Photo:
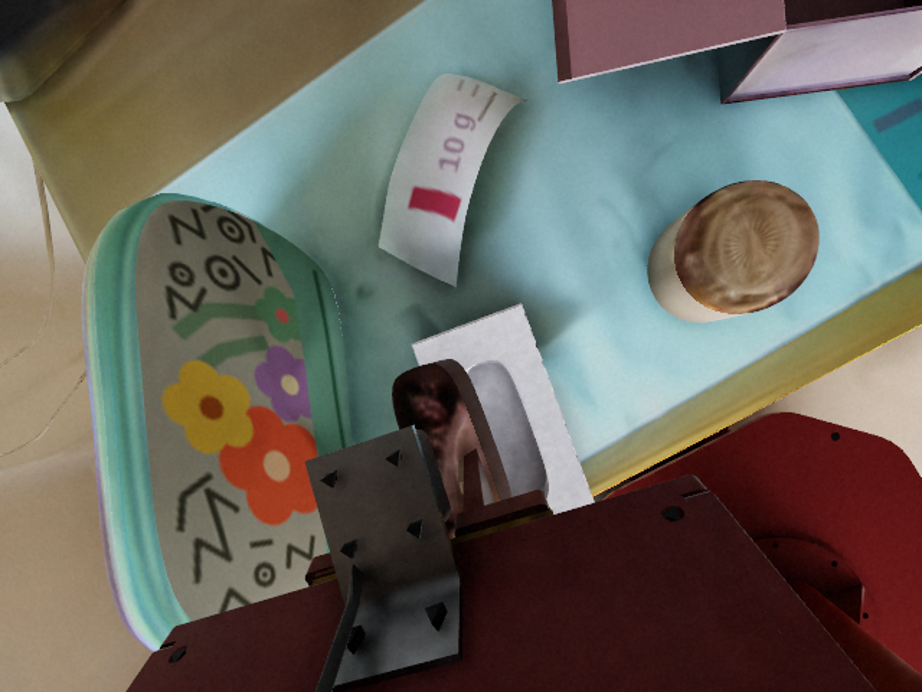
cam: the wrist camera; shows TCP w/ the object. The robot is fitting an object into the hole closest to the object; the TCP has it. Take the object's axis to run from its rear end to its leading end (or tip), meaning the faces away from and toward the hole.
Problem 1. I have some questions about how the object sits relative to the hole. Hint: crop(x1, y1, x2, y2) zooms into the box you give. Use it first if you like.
crop(320, 300, 620, 600)
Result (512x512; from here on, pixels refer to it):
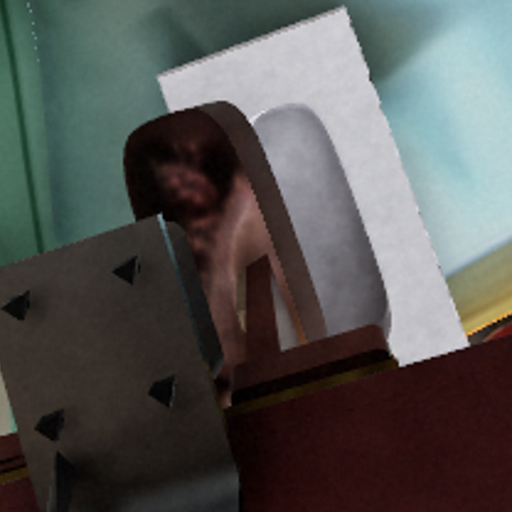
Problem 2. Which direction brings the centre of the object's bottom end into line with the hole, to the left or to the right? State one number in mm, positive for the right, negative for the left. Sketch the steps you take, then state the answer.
Leading end at (245, 246), hole at (316, 229)
Gap along the axis ≈ 36.3 mm
Pushed straight in, it lands at (259, 222)
Its miss has a component of 57.1 px to the left
Scale that way ≈ 3.19 px/mm
Offset = 57.1 / 3.19 = 17.9 mm
So: 17.9
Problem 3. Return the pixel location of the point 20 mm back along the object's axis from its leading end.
(233, 265)
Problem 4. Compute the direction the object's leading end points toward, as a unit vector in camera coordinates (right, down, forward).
[0.15, -0.02, 0.99]
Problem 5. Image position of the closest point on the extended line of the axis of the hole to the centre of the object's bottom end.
(312, 255)
